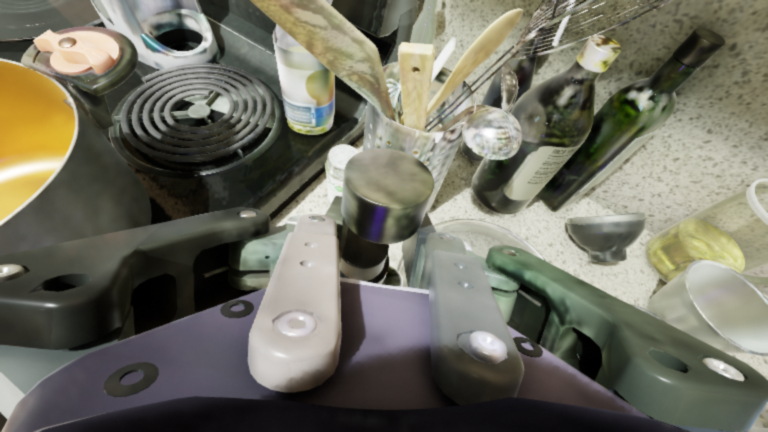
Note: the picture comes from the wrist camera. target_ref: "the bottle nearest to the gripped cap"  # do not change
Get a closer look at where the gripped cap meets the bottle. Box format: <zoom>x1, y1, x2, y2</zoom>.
<zoom>220, 150, 440, 370</zoom>
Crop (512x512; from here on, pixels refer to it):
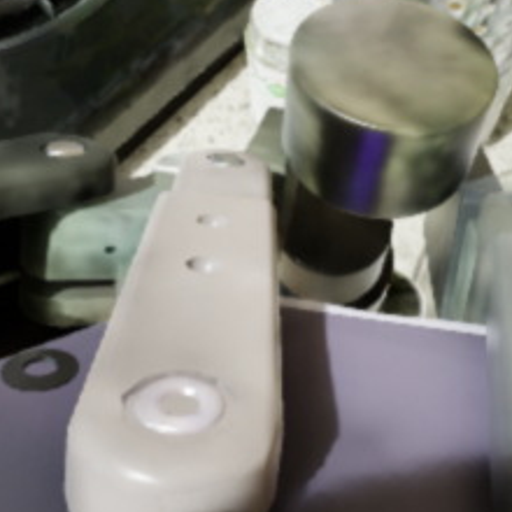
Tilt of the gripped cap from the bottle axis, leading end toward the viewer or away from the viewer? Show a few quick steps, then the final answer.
If it were straight, the gripped cap would be seen about 33° from end-on
It's seen about 45° from end-on
Its rear end leans 45 - 33 = 12° away from the viewer, so its leading end points toward the viewer
Answer: toward
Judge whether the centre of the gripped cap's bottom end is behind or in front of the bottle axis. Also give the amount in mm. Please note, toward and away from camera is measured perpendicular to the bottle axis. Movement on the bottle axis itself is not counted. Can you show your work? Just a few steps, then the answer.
Leading end at (376, 148), bottle at (334, 219)
Gap along the axis ≈ 36.7 mm
Pushed straight on, it lands at (354, 245)
Its miss has a component of 21.9 px toward the viewer
Scale that way ≈ 4.45 px/mm
Offset = 21.9 / 4.45 = 4.9 mm
Answer: in front, 4.9 mm
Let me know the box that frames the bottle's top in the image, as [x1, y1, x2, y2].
[274, 167, 392, 274]
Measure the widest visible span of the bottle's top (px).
121 px
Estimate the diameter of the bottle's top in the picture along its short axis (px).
107 px
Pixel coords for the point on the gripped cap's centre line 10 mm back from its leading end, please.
(386, 103)
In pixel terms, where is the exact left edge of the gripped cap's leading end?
(284, 131)
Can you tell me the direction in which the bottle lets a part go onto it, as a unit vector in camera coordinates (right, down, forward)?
[-0.13, 0.52, 0.84]
